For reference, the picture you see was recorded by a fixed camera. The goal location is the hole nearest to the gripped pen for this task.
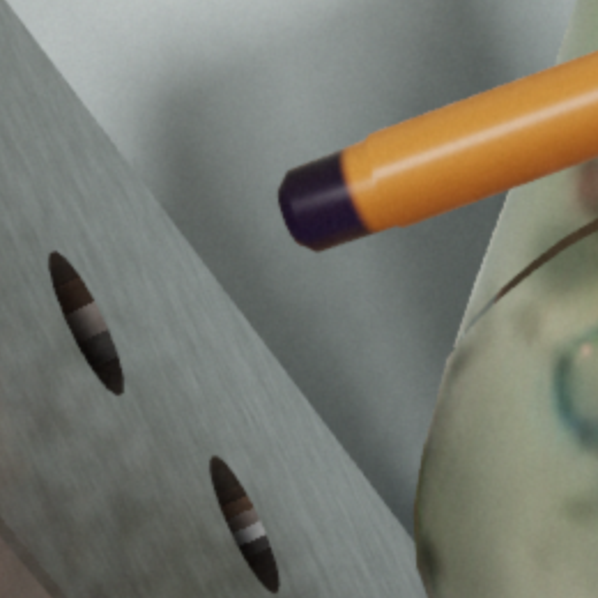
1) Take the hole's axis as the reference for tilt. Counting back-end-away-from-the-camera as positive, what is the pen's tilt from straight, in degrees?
-3 degrees

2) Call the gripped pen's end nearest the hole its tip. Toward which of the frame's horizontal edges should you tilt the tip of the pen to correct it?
Toward the bottom edge

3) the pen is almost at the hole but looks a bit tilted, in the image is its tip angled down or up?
its tip is angled up.

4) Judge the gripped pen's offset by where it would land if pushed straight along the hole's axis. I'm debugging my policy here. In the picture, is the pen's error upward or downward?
Upward
